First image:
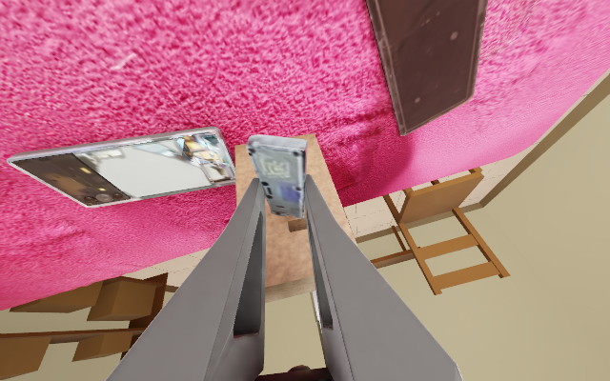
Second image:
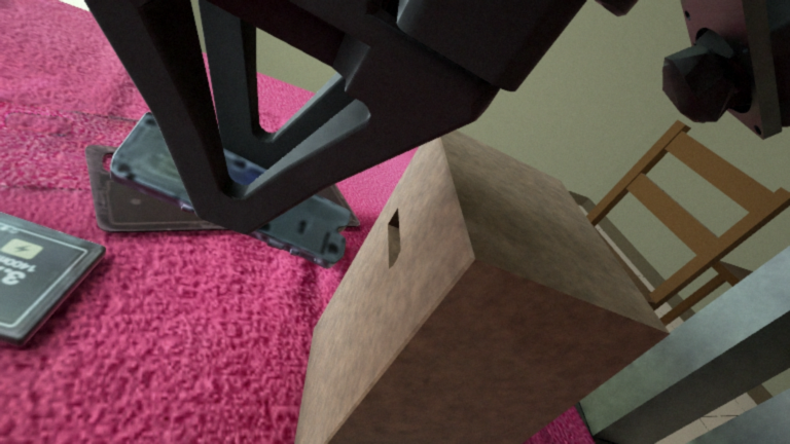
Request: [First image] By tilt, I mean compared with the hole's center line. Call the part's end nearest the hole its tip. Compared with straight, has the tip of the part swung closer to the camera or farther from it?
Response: farther

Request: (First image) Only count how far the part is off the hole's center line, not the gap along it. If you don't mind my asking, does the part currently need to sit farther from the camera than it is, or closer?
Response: farther

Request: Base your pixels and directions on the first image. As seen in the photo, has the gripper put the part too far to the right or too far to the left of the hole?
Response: It has put it too far to the left.

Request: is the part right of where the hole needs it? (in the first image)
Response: no

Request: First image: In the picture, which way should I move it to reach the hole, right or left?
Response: right

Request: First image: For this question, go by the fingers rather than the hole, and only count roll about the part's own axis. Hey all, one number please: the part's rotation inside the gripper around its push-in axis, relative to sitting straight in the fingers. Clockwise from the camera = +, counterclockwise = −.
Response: 14°

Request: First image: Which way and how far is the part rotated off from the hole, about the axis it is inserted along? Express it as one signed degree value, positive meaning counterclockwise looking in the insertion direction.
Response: -22°

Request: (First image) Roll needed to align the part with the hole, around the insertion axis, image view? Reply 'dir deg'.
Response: ccw 22

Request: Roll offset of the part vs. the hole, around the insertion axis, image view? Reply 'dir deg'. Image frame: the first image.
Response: cw 22
